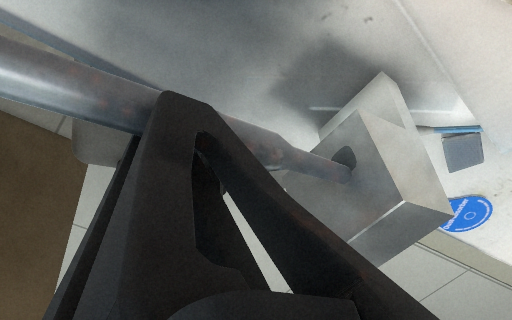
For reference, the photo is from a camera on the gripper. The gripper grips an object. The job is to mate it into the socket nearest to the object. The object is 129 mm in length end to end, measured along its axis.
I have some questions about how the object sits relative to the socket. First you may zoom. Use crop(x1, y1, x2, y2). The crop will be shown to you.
crop(270, 140, 380, 250)
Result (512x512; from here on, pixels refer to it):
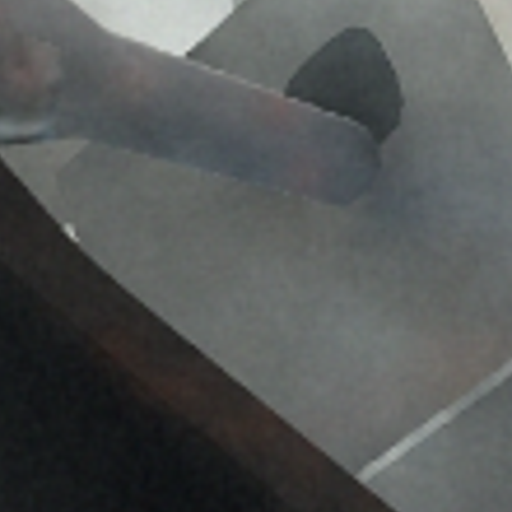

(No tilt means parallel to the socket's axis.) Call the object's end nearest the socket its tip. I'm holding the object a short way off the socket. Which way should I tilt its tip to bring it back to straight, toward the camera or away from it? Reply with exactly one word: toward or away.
away

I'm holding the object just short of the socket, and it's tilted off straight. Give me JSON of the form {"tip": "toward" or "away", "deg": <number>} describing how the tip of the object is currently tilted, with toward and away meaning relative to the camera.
{"tip": "toward", "deg": 1.6}

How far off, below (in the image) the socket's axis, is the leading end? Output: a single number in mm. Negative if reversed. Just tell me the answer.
4.0

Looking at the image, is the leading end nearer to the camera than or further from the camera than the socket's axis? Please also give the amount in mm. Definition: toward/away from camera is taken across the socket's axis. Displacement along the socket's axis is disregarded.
4.2 mm nearer

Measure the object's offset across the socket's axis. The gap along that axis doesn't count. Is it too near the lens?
Yes

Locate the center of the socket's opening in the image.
(341, 103)

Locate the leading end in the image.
(354, 167)

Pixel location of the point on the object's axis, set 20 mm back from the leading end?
(152, 103)

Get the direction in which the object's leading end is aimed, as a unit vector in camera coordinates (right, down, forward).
[0.77, 0.23, 0.59]

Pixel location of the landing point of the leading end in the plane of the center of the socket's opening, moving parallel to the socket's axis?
(364, 170)

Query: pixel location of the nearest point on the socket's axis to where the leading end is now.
(330, 100)

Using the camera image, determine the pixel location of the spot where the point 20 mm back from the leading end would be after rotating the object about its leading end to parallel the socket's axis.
(157, 106)
